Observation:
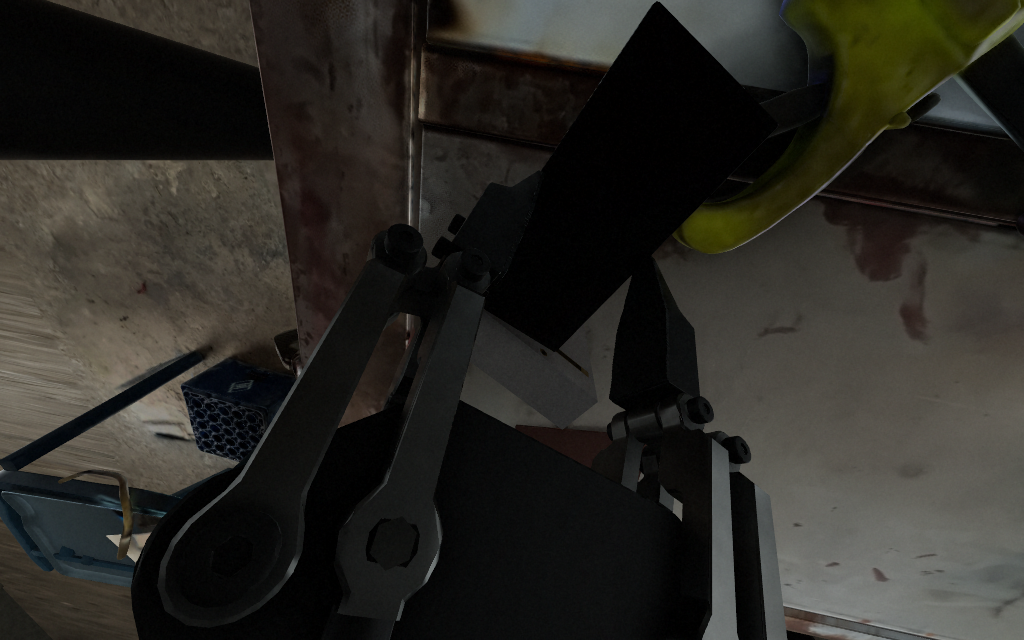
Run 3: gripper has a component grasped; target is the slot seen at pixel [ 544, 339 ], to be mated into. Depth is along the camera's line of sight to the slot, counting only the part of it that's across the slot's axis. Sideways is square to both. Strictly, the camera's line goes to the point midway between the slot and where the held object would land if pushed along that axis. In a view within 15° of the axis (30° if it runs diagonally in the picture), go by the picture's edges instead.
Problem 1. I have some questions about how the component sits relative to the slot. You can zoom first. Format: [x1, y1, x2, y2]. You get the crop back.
[190, 0, 810, 620]
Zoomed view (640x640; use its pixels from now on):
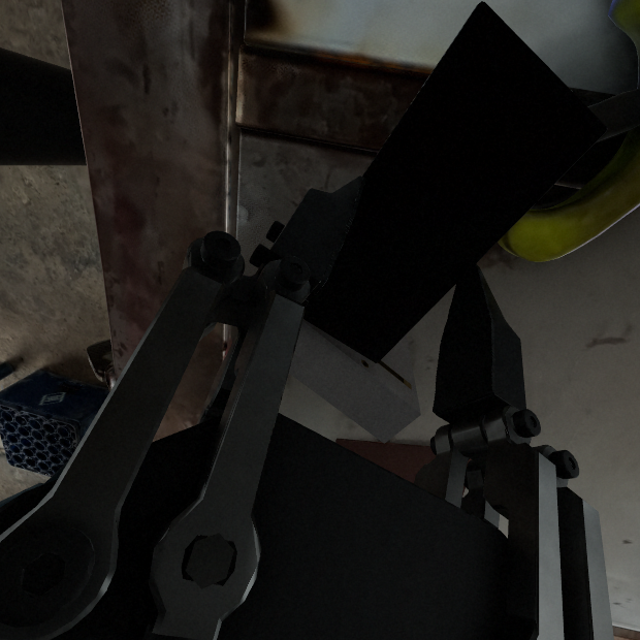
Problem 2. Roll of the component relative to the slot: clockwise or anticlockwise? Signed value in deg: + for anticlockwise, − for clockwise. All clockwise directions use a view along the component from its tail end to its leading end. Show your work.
Across its leading end, its midline runs from (277, 302) to (376, 362)
Matched to the slot, that would run from (279, 299) to (376, 365)
So it's rolled about 6° anticlockwise
Final answer: 6
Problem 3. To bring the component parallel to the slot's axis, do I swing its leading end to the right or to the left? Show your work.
Leading end at (329, 333)
50 mm back along its center line: (405, 241)
If it were straight, that would be at (412, 245)
The difference has a component of 6.6 px to the left
At about 2.69 px/mm, that's 6.6 / 2.69 = 2.5 mm
Its tail end leans asin(2.5 / 50) = 3° that way, so its leading end points to the right
Final answer: Left
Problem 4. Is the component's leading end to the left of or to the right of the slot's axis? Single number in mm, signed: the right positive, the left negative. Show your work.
Leading end at (329, 333), slot at (365, 350)
Gap along the axis ≈ 5.3 mm
Pushed straight in, it lands at (321, 341)
Its miss has a component of 37.6 px to the left
Scale that way ≈ 2.1 px/mm
Offset = 37.6 / 2.1 = 17.9 mm
Final answer: -17.9
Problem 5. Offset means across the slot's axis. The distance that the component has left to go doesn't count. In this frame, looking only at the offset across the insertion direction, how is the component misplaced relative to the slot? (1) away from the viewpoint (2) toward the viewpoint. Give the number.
2
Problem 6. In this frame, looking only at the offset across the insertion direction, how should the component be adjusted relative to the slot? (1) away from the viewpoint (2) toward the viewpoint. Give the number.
1
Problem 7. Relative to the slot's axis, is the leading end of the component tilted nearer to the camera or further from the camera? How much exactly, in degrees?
Further, 6°
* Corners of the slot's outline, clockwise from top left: (326, 316), (403, 378), (404, 383), (324, 320)
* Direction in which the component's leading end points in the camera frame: [-0.55, 0.67, 0.49]
